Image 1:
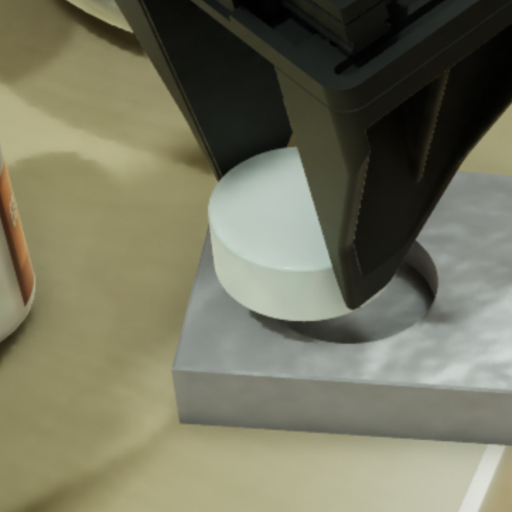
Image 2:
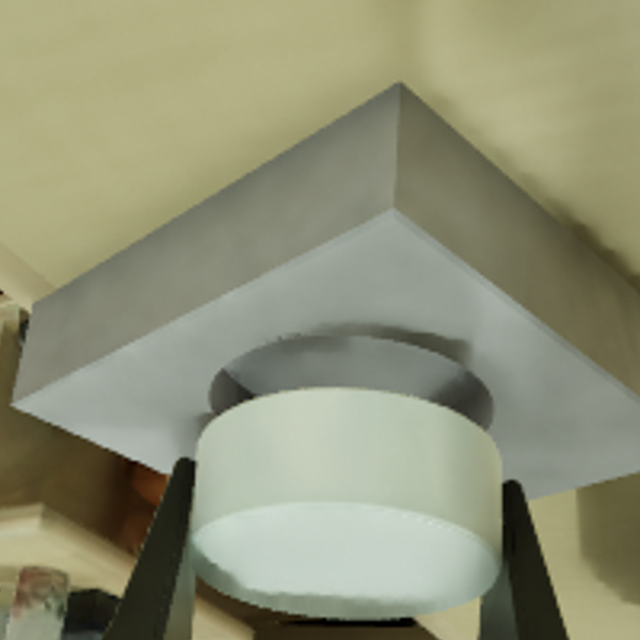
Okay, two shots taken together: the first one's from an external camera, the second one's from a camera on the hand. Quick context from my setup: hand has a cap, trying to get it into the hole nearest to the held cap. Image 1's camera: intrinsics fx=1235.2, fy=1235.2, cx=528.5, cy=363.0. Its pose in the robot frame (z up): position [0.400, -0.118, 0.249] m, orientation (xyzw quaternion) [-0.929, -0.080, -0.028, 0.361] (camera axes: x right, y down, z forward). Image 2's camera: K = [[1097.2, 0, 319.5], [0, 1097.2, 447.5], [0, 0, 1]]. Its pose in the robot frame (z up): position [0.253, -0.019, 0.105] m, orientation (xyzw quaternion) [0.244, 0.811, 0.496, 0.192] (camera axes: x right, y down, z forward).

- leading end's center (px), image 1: (307, 256)
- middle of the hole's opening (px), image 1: (348, 277)
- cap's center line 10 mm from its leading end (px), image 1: (305, 226)
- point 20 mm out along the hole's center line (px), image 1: (348, 220)
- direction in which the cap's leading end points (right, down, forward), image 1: [-0.09, 0.66, 0.74]
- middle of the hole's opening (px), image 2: (350, 410)
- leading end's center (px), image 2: (348, 462)
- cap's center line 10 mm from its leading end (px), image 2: (344, 525)
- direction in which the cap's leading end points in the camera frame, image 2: [0.06, -0.89, 0.45]
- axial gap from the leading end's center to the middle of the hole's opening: 15.6 mm
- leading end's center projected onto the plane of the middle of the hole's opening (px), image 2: (354, 370)
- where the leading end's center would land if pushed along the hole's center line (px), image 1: (308, 301)
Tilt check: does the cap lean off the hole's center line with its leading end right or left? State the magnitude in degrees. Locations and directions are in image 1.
1° right
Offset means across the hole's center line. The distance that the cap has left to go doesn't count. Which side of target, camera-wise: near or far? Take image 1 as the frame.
Near.
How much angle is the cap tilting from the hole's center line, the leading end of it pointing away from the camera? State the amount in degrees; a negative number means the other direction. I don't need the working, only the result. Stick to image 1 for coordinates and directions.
0
